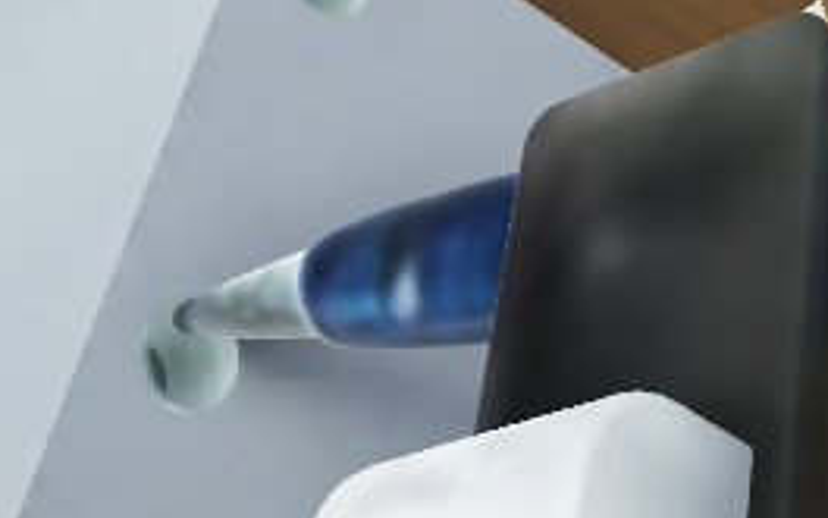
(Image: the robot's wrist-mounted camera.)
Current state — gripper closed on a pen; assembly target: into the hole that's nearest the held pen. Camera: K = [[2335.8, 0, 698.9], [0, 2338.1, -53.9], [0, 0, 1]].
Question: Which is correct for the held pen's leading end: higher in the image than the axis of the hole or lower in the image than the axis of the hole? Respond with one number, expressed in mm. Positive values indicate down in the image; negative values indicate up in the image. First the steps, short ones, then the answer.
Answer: Leading end at (177, 320), hole at (192, 356)
Gap along the axis ≈ 0.4 mm
Pushed straight in, it lands at (174, 321)
Its miss has a component of 39.1 px up in the image
Scale that way ≈ 13.93 px/mm
Offset = 39.1 / 13.93 = 2.8 mm
So: -2.8
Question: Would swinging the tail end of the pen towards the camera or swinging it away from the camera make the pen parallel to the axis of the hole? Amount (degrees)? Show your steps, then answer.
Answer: Leading end at (177, 320)
20 mm back along its center line: (369, 286)
If it were straight, that would be at (334, 259)
The difference has a component of 26.2 px away from the camera
At about 12.25 px/mm, that's 26.2 / 12.25 = 2.1 mm
Its tail end leans asin(2.1 / 20) = 6° that way, so its leading end points towards the camera
So: Towards, 6°
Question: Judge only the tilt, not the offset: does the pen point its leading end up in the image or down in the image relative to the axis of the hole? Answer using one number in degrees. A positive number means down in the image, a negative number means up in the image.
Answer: -7
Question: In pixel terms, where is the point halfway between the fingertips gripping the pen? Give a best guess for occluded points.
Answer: (764, 151)
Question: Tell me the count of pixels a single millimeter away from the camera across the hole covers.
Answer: 12.1
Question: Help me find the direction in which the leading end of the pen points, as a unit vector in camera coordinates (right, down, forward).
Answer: [-0.78, 0.21, 0.60]
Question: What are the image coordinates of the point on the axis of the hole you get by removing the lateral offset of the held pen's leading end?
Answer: (194, 355)
